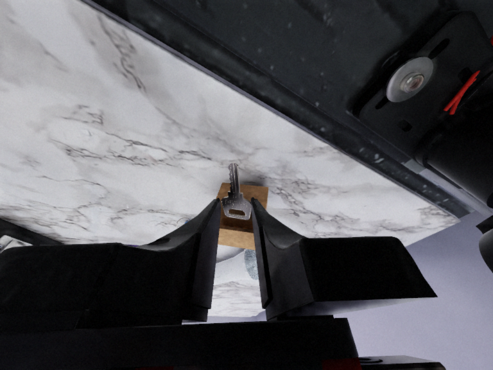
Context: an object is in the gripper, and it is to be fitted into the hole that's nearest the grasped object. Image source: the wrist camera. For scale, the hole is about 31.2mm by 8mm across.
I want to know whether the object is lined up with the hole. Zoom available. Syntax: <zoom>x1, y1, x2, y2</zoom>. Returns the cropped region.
<zoom>170, 140, 290, 260</zoom>
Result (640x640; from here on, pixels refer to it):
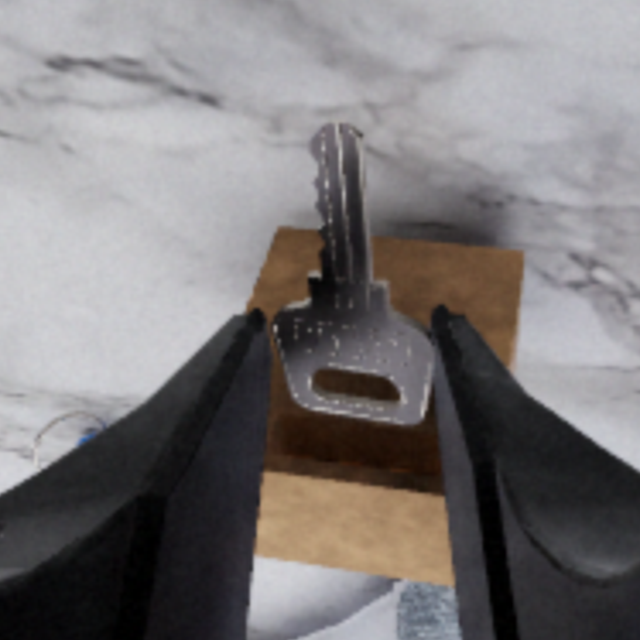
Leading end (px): (359, 414)
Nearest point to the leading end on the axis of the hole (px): (358, 417)
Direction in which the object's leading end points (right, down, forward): [0.04, 0.85, 0.53]
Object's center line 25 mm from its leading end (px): (348, 286)
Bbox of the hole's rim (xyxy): [264, 413, 458, 478]
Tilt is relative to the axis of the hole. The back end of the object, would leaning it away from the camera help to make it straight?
No
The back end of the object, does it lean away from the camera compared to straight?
Yes
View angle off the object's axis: 48°
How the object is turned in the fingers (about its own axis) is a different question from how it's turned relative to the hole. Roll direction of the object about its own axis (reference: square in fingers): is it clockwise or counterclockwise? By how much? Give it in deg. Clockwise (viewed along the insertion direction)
Clockwise, 17°
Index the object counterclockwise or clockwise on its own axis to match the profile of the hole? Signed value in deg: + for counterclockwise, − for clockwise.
5
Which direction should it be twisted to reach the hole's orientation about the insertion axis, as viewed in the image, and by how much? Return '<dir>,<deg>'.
counterclockwise,5
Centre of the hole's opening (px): (362, 445)
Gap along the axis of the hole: 8 mm
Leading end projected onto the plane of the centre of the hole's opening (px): (362, 442)
